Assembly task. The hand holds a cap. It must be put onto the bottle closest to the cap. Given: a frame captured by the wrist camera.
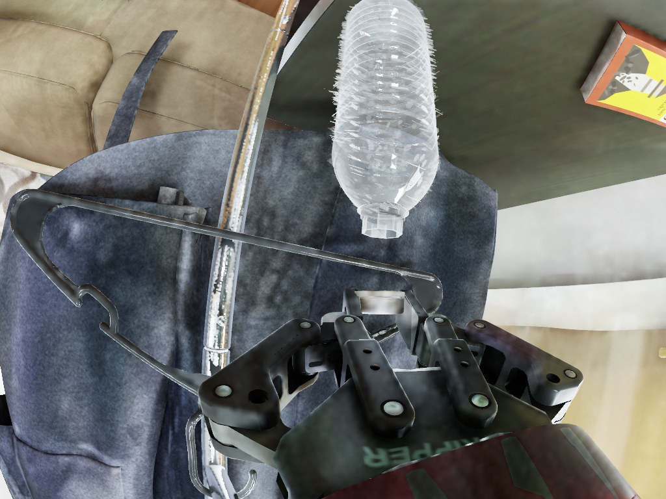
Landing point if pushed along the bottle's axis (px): (382, 235)
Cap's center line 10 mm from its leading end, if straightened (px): (377, 310)
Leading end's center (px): (379, 292)
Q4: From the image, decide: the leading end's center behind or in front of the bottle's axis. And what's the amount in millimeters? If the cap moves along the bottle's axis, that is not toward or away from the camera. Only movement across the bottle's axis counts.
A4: Hard to tell from this view: somewhere between 3.0 mm in front and 7.0 mm behind. I'd look again from closer, or from another side.
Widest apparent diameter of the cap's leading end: 51 px
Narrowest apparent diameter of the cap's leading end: 2 px
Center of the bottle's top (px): (381, 233)
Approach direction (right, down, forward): [0.09, -0.98, 0.18]
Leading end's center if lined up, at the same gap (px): (377, 291)
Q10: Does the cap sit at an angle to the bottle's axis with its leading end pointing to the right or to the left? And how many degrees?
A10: Left, 3.5°
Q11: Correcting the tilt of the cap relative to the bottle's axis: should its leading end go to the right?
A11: Yes
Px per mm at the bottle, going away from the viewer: 0.4
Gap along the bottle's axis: 32.1 mm
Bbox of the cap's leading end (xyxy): [353, 290, 404, 293]
